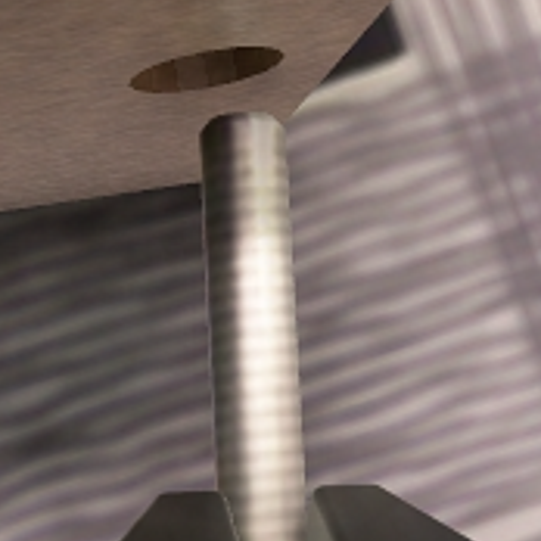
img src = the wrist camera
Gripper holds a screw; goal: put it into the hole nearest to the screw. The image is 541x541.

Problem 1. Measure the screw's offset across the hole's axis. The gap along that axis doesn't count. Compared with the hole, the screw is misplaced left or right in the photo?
Right

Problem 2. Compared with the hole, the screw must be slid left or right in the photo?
Left

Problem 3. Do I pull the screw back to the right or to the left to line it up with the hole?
left

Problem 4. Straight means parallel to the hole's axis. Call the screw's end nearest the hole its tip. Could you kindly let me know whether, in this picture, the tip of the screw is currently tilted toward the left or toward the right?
The tip is tilted toward the right.

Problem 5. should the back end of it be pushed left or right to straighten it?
right

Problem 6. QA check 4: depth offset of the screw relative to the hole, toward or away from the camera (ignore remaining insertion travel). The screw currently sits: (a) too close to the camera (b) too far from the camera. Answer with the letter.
b

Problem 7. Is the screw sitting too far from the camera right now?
Yes
